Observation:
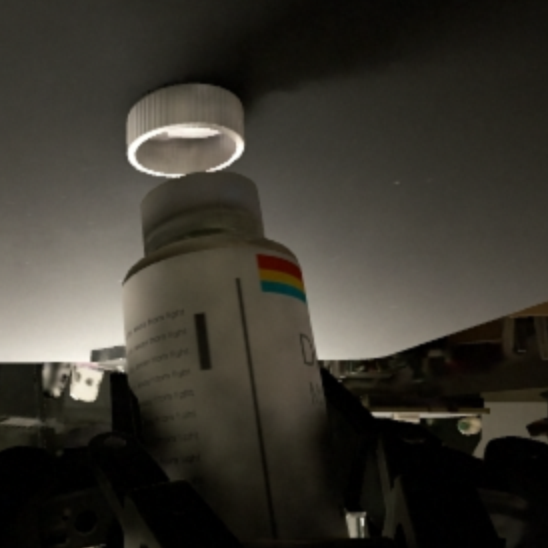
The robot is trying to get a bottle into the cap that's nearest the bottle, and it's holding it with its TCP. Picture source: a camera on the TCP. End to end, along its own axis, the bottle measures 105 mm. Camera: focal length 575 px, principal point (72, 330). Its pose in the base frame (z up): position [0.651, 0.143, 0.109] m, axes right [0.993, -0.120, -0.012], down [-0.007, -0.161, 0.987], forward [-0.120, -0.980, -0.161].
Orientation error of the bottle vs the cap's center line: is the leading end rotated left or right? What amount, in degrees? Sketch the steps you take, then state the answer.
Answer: Leading end at (198, 203)
50 mm back along its center line: (218, 363)
If it were straight, that would be at (202, 368)
The difference has a component of 15.8 px right
At about 3.64 px/mm, that's 15.8 / 3.64 = 4.3 mm
Its rear end leans asin(4.3 / 50) = 5° that way, so its leading end points left
Final answer: 5° left
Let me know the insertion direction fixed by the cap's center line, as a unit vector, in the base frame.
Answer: [0.00, 0.00, -1.00]
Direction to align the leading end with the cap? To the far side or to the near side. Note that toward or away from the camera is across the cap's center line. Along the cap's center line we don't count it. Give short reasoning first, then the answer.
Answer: Leading end at (198, 203), cap at (184, 153)
Gap along the axis ≈ 27.1 mm
Pushed straight in, it lands at (195, 120)
Its miss has a component of 31.4 px to the near side
Scale that way ≈ 1.47 px/mm
Offset = 31.4 / 1.47 = 21.4 mm
Final answer: far side
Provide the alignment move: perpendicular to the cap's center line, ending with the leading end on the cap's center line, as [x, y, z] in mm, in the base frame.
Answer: [-1.9, -21.6, 0.0]
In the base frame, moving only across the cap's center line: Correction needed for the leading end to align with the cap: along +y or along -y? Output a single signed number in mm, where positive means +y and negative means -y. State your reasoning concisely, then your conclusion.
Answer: Move right ≈ -3.9 mm, along [1.00, 0.09, 0.00]
Move to the far side ≈ 21.4 mm, along [0.09, -1.00, 0.00]
y: -3.9 × 0.09 + 21.4 × -1.0 = -21.8 mm
Final answer: -21.8
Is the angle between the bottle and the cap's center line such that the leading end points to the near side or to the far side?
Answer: far side
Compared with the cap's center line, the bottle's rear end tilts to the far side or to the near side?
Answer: near side
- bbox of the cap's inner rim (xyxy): [134, 127, 237, 174]
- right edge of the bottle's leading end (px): (257, 195)
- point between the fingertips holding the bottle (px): (213, 396)
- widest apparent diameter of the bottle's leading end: 119 px
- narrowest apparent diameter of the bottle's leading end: 57 px
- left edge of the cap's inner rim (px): (134, 157)
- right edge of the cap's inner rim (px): (237, 148)
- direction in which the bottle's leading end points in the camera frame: [-0.05, -0.95, 0.31]
